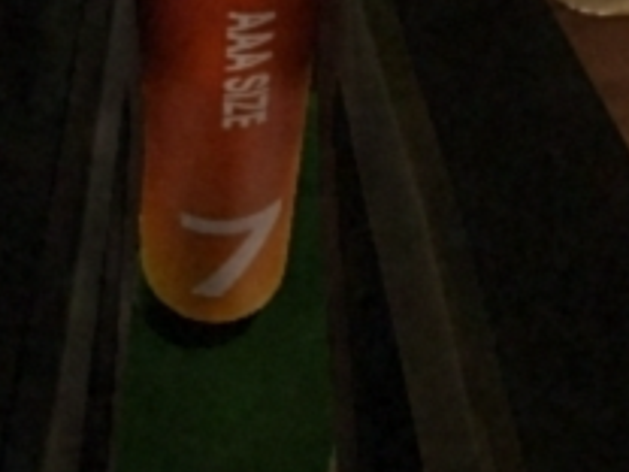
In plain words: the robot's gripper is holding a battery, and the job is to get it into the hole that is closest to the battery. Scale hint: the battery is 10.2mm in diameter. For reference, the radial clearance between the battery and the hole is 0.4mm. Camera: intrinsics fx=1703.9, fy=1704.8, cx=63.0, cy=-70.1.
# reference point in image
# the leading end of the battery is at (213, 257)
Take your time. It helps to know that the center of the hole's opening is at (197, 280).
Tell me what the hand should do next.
Swing the battery's back end 10.1° down in the image, pivoting on its leading end. Shift the battery 0.8 mm left and 2.9 mm up in the image. Then push it straight in.
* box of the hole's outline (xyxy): [130, 215, 265, 348]
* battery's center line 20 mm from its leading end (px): (220, 119)
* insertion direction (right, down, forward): [0.06, 0.43, 0.90]
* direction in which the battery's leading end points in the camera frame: [0.05, 0.58, 0.81]
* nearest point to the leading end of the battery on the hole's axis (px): (199, 218)
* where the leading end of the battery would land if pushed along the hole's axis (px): (209, 316)
